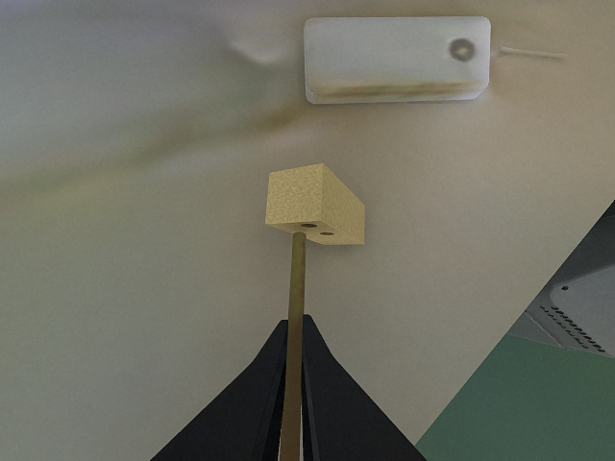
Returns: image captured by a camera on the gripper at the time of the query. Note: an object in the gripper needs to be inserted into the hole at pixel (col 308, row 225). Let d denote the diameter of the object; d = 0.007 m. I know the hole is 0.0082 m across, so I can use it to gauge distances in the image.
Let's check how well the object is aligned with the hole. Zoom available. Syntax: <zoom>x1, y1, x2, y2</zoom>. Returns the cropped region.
<zoom>250, 200, 350, 300</zoom>
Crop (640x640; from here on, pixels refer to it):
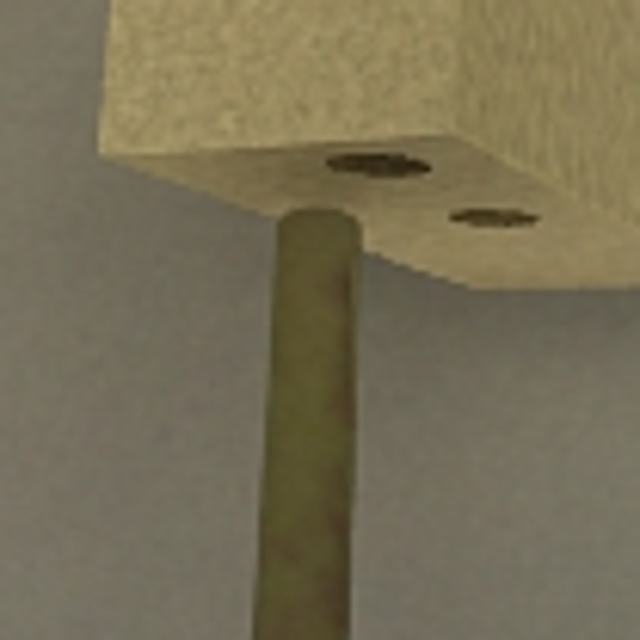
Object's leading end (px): (319, 225)
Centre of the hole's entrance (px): (378, 165)
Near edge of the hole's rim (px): (380, 154)
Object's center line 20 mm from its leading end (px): (308, 459)
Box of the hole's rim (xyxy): [325, 153, 432, 176]
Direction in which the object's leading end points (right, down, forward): [0.02, -0.87, 0.49]
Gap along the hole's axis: 3.4 mm
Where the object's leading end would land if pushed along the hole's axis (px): (321, 184)
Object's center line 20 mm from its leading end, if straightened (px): (303, 475)
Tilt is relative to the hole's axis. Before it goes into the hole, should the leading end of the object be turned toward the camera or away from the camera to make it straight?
toward
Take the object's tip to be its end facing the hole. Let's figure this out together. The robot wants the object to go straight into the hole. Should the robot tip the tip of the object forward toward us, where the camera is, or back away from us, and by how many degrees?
Forward toward us, 19 degrees.
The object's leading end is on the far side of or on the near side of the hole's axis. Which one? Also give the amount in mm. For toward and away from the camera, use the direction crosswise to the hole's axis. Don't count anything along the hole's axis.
Hard to tell from this view: probably between 2.0 mm to the far side and 11.0 mm to the far side. A closer look or another angle would help.
